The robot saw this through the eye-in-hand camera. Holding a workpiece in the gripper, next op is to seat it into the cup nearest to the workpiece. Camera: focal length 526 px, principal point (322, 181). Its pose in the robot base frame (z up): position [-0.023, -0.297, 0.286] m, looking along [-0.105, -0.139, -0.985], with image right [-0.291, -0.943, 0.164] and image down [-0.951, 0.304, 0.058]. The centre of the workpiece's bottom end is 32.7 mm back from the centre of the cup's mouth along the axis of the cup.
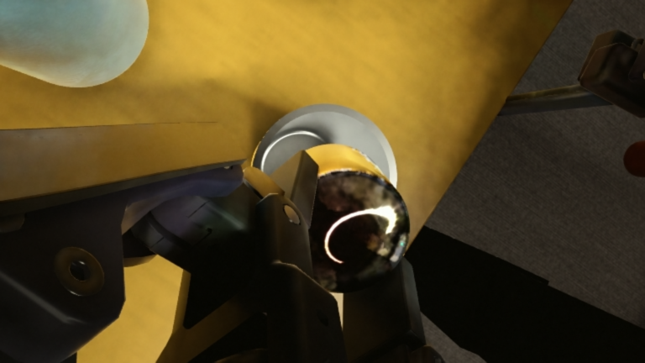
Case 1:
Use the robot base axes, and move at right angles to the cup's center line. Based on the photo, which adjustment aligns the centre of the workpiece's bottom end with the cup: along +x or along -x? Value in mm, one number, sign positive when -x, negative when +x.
-3.6
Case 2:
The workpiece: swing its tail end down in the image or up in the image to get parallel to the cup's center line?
up
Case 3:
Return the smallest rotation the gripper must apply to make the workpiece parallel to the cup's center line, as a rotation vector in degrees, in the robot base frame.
[7, 14, 0]
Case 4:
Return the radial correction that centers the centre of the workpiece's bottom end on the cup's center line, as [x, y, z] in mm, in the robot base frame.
[3.6, -5.3, 0.0]
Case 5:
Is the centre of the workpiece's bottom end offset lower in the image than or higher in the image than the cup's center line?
lower
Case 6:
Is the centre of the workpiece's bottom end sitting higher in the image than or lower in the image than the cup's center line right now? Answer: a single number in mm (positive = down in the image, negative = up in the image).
5.0
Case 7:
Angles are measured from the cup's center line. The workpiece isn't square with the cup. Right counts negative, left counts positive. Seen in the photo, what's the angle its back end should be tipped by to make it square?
-2°
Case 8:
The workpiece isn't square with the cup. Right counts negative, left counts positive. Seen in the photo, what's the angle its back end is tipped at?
2°
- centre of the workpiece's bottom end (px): (330, 198)
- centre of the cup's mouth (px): (325, 178)
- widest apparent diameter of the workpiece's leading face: 114 px
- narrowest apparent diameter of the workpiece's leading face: 105 px
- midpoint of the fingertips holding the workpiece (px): (331, 226)
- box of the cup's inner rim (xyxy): [259, 111, 388, 242]
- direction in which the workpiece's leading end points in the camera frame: [-0.12, -0.32, 0.94]
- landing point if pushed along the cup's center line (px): (315, 191)
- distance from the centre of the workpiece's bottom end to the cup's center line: 6.4 mm
